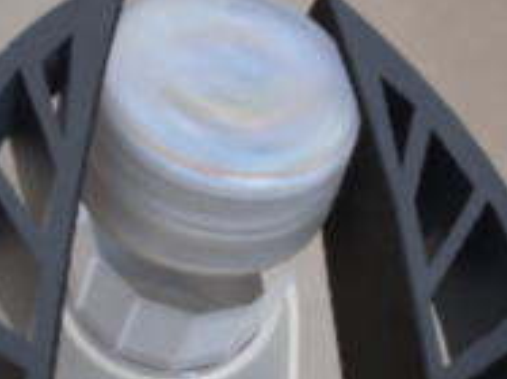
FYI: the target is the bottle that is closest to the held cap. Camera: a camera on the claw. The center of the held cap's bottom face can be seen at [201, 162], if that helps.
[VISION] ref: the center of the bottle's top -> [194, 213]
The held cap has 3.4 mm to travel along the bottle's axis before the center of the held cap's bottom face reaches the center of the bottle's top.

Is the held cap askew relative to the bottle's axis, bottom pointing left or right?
Right
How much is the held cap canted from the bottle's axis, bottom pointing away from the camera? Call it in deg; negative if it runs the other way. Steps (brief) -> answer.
Bottom at [201, 162]
20 mm back along its center line: [232, 73]
If it were straight, that would be at [233, 85]
The difference has a component of 10.4 px away from the camera
At about 5.52 px/mm, that's 10.4 / 5.52 = 1.9 mm
Its upper end leans asin(1.9 / 20) = 5° that way, so its bottom points toward the camera
Final answer: -5
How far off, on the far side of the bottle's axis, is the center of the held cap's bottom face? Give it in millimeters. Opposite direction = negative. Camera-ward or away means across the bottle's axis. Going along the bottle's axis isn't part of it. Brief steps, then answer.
Bottom at [201, 162], bottle at [194, 213]
Gap along the axis ≈ 3.4 mm
Pushed straight on, it lands at [196, 173]
Its miss has a component of 36.6 px away from the camera
Scale that way ≈ 5.56 px/mm
Offset = 36.6 / 5.56 = 6.6 mm
Final answer: 6.6
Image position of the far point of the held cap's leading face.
[239, 75]
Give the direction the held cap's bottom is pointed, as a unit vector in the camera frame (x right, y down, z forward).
[-0.25, 0.71, 0.65]
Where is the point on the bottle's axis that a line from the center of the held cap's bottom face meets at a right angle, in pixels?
[199, 201]
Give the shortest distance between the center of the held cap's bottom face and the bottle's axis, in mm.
6.9 mm
